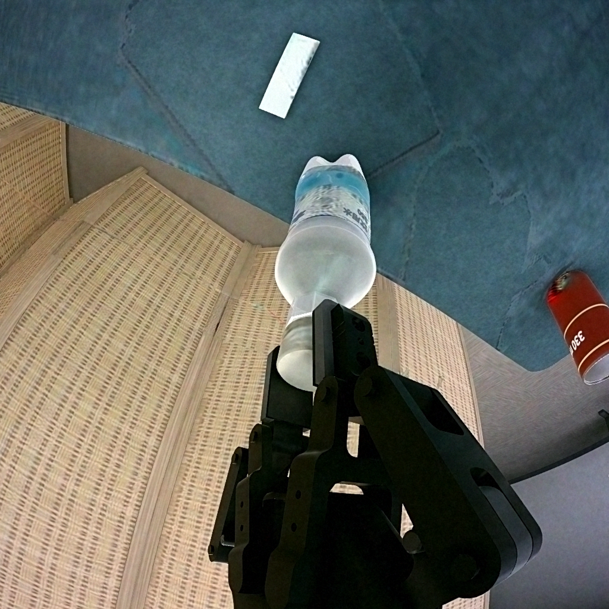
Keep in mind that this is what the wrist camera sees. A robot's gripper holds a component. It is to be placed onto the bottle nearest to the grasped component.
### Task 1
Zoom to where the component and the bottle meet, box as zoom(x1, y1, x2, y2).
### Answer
zoom(250, 270, 380, 400)
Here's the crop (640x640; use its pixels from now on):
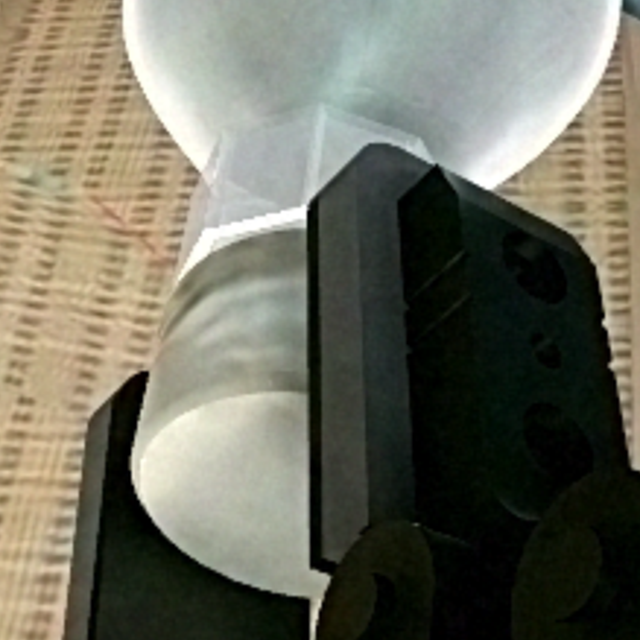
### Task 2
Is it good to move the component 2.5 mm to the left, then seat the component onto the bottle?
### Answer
No. Swing the component's tail end 4° further from the camera, pivoting on its leading end. Then make that move, and guide it straight on.
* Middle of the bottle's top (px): (310, 304)
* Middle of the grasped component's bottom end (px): (331, 356)
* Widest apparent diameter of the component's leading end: 346 px
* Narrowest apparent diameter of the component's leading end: 232 px
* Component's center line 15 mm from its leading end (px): (310, 486)
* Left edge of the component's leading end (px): (160, 330)
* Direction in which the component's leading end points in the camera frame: [0.14, -0.65, 0.75]
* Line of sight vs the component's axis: 48°
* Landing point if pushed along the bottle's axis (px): (336, 313)
